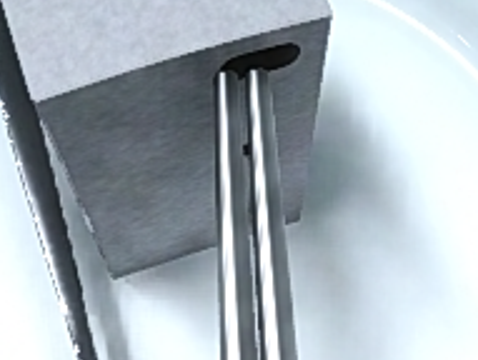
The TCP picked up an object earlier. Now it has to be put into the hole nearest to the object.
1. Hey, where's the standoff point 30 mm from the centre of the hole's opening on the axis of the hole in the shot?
(335,258)
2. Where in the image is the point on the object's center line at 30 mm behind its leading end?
(254,284)
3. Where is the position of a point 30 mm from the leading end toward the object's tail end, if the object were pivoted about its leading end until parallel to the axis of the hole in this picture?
(317,273)
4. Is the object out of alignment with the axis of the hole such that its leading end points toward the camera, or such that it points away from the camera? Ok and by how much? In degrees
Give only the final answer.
away, 2 deg
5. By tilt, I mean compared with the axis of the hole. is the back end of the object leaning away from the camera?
no
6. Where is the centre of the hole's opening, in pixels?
(259,62)
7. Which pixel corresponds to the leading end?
(241,72)
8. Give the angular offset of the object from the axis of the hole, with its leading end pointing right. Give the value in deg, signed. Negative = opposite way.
15
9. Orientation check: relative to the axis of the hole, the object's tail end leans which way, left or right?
left
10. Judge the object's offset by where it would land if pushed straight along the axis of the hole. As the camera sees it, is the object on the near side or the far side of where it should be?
the near side
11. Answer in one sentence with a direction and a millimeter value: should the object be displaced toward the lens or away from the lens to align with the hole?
It should be displaced 2.1 mm away from the lens.
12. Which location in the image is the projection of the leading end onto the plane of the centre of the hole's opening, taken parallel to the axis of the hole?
(237,62)
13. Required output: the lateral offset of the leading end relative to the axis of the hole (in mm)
3.4 mm
